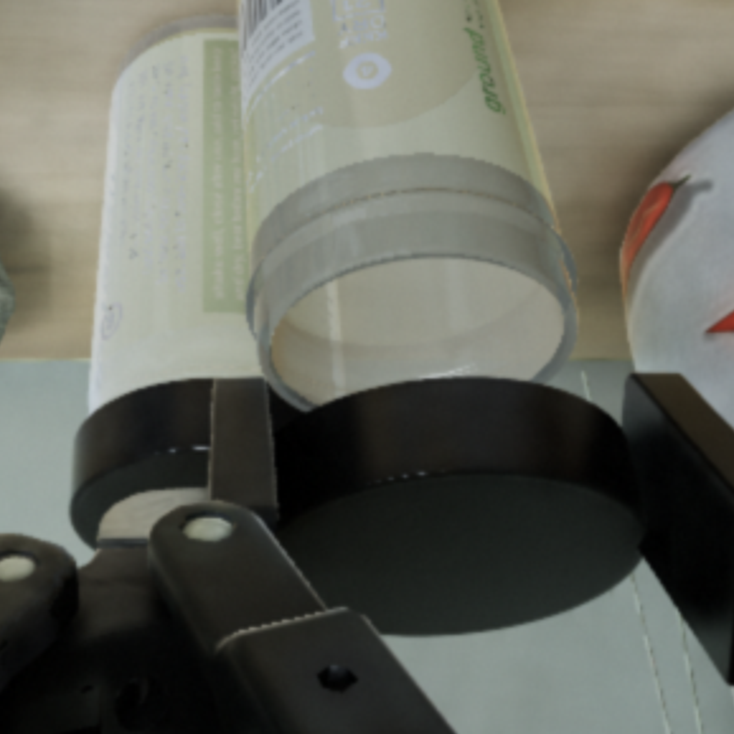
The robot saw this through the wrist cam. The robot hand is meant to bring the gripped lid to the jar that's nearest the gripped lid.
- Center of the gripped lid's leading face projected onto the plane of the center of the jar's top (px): (417, 364)
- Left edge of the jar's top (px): (257, 369)
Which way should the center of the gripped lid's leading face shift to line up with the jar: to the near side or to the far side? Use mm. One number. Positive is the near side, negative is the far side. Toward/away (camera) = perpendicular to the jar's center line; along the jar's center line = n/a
4
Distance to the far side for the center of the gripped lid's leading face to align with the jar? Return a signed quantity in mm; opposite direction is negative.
-4
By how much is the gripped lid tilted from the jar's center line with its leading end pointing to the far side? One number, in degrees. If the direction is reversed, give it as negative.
-1
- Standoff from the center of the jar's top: 18 mm
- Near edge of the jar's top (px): (401, 252)
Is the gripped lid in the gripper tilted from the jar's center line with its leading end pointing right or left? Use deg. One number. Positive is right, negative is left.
0
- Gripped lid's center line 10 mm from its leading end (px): (444, 544)
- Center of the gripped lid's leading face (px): (434, 476)
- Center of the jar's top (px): (416, 350)
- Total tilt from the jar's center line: 1°
